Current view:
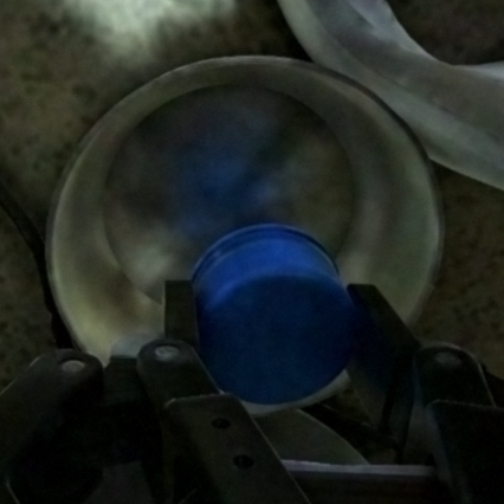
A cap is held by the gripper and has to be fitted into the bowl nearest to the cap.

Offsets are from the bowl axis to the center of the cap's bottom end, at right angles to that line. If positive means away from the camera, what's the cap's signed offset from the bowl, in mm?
+8.7 mm
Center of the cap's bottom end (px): [261, 293]
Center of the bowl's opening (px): [239, 261]
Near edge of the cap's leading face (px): [242, 226]
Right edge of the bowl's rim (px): [437, 205]
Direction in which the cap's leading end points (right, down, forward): [0.06, -0.43, 0.90]
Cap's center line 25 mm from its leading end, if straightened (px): [276, 340]
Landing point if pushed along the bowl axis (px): [259, 284]
